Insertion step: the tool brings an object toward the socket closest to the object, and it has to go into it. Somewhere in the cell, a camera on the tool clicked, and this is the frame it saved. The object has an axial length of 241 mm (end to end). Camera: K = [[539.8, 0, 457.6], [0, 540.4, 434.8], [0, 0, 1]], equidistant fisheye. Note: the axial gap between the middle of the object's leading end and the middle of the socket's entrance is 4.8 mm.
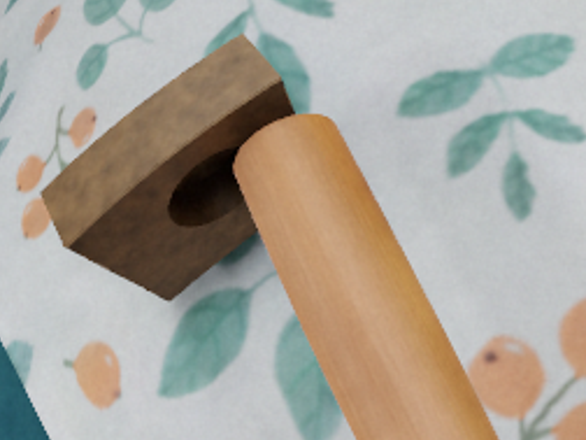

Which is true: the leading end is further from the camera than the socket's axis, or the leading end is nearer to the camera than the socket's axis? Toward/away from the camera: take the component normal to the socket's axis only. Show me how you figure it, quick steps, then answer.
Leading end at (284, 147), socket at (217, 188)
Gap along the axis ≈ 4.8 mm
Pushed straight in, it lands at (274, 134)
Its miss has a component of 8.7 px nearer to the camera
Scale that way ≈ 2.21 px/mm
Offset = 8.7 / 2.21 = 3.9 mm
Answer: nearer

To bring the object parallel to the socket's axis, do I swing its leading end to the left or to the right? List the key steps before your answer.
Leading end at (284, 147)
50 mm back along its center line: (371, 327)
If it were straight, that would be at (405, 305)
The difference has a component of 40.2 px to the left
At about 4.7 px/mm, that's 40.2 / 4.7 = 8.6 mm
Its back end leans asin(8.6 / 50) = 10° that way, so its leading end points to the right
Answer: left
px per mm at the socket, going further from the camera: 2.2
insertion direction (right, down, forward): [-0.59, -0.80, -0.03]
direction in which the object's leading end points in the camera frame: [-0.45, -0.89, -0.06]
